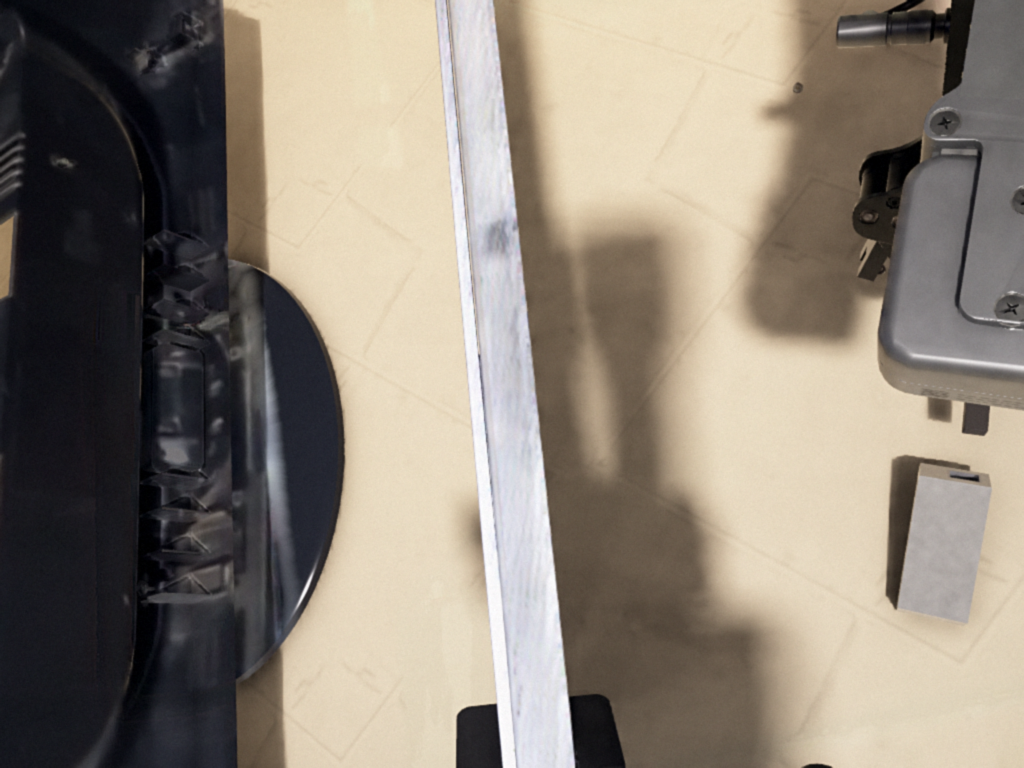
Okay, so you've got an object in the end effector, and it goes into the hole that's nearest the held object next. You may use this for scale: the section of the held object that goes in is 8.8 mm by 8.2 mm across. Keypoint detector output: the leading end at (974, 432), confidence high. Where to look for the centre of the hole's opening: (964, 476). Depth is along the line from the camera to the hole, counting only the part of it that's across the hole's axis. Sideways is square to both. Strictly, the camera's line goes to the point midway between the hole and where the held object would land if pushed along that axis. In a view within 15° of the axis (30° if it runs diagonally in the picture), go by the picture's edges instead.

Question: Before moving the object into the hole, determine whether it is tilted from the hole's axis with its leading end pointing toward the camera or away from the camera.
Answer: Toward

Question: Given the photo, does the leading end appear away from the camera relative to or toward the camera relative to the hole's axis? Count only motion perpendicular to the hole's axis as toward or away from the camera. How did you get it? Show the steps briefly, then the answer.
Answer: Leading end at (974, 432), hole at (964, 476)
Gap along the axis ≈ 17.8 mm
Pushed straight in, it lands at (966, 480)
Its miss has a component of 3.7 px toward the camera
Scale that way ≈ 0.65 px/mm
Offset = 3.7 / 0.65 = 5.7 mm
=> Toward

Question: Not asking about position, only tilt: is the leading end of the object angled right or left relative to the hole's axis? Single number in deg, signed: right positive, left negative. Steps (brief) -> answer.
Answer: Leading end at (974, 432)
10 mm back along its center line: (977, 405)
If it were straight, that would be at (979, 405)
The difference has a component of 2.0 px left
At about 3.11 px/mm, that's 2.0 / 3.11 = 0.6 mm
Its rear end leans asin(0.6 / 10) = 3° that way, so its leading end points right
=> 3

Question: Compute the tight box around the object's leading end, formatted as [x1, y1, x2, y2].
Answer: [961, 429, 988, 436]

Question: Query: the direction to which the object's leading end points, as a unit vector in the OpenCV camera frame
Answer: [-0.18, 0.97, -0.18]

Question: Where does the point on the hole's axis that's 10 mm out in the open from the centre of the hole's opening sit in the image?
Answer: (968, 450)

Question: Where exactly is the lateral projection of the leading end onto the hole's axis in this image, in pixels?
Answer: (972, 429)
